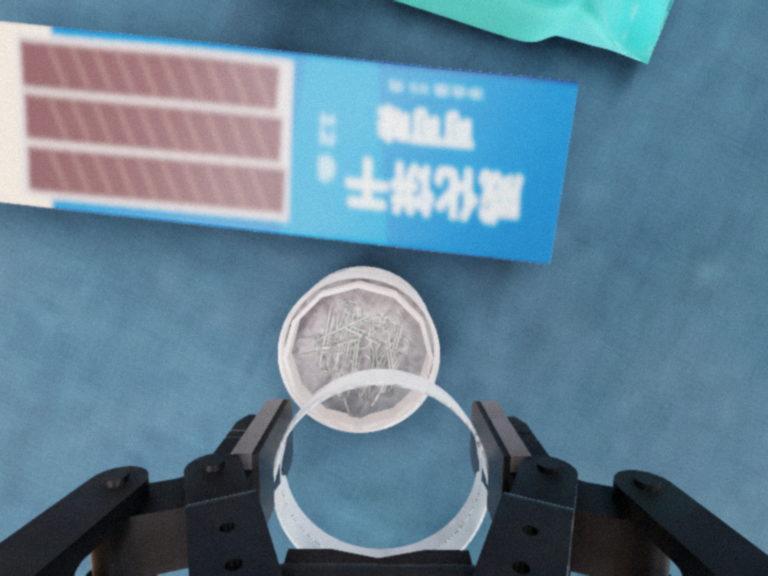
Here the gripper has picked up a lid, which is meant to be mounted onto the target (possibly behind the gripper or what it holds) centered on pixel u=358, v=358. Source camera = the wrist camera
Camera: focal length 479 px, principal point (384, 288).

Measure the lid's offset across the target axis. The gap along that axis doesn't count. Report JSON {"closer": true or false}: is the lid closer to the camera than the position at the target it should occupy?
{"closer": false}

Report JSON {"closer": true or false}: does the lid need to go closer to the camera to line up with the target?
{"closer": true}

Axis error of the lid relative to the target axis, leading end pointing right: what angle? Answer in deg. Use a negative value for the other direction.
-0.5

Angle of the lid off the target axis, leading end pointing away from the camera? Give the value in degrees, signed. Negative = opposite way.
-2.0

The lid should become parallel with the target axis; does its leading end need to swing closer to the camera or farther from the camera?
Farther
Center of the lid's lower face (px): (381, 461)
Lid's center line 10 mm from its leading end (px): (380, 480)
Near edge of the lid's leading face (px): (389, 369)
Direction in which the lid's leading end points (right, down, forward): [0.00, -0.16, 0.99]
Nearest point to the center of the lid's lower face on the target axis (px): (353, 380)
